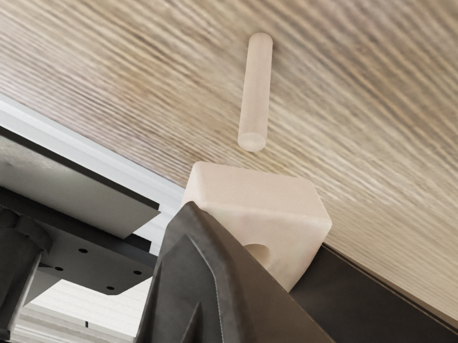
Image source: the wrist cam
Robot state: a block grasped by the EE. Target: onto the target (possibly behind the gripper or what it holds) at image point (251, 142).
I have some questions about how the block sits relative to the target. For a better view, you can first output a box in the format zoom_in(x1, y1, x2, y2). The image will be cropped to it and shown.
zoom_in(90, 20, 360, 290)
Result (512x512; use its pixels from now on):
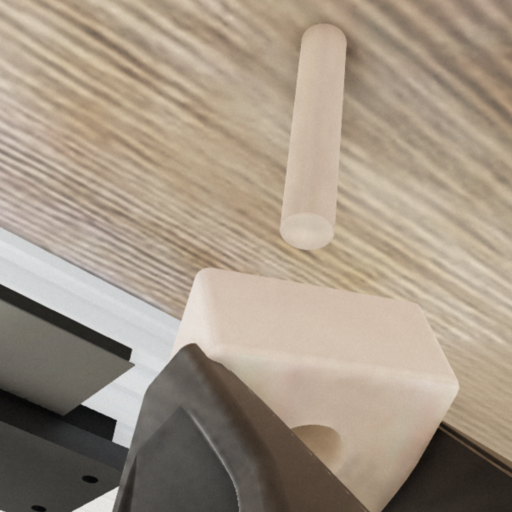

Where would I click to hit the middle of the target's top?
[306, 233]

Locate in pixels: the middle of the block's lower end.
[279, 372]

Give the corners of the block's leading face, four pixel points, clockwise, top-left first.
[199, 263], [424, 303], [345, 459], [142, 436]

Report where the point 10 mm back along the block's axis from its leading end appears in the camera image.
[294, 425]

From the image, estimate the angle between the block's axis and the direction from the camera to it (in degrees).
43°

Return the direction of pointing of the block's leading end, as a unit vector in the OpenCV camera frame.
[-0.16, -0.58, 0.80]

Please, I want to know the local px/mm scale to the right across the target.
6.3

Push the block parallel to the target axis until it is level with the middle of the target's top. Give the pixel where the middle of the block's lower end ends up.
[297, 203]

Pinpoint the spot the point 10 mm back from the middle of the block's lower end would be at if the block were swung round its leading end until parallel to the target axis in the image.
[272, 440]

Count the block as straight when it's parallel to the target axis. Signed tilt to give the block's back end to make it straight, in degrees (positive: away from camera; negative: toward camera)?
+17°

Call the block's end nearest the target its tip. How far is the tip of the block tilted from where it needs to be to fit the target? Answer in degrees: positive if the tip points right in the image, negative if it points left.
-14°

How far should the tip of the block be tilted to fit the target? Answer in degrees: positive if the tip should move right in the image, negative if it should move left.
+14°

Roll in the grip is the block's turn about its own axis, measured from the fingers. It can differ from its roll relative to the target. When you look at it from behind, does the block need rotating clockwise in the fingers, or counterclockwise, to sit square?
clockwise

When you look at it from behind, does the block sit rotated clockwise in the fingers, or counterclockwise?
counterclockwise

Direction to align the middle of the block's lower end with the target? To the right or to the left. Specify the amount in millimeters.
right, 1.9 mm

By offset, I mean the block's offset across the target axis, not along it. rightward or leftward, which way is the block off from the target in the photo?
leftward

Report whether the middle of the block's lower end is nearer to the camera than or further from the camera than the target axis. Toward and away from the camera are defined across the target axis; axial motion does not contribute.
nearer

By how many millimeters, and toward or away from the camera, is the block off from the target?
6.6 mm toward the camera.
